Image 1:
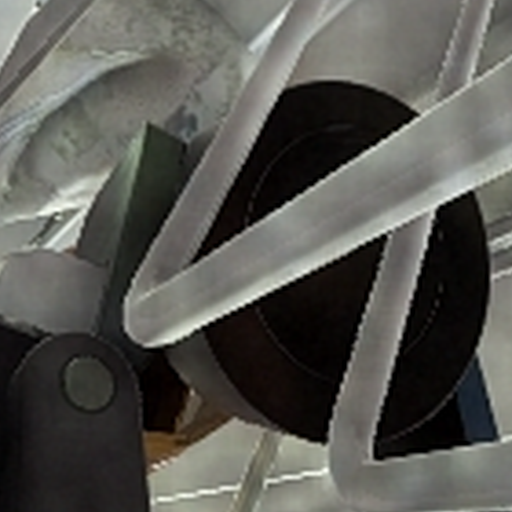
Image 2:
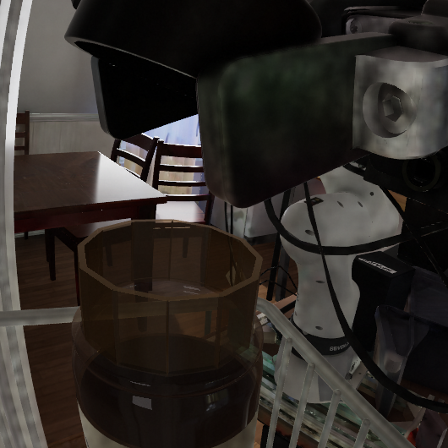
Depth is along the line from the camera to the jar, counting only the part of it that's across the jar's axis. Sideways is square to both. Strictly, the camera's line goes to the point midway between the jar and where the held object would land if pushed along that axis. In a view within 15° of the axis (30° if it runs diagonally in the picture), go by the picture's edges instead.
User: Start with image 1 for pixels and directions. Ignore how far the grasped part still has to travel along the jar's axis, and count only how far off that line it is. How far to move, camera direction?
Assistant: 3.5 mm toward the camera.
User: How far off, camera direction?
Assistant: 3.5 mm too far from the camera.
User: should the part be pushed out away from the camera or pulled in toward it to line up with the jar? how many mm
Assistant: pulled in toward the camera, 3.5 mm
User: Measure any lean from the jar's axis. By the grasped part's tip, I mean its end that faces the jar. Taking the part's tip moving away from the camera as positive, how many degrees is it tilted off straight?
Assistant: 12°
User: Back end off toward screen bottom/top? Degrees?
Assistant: Toward screen bottom, 11°
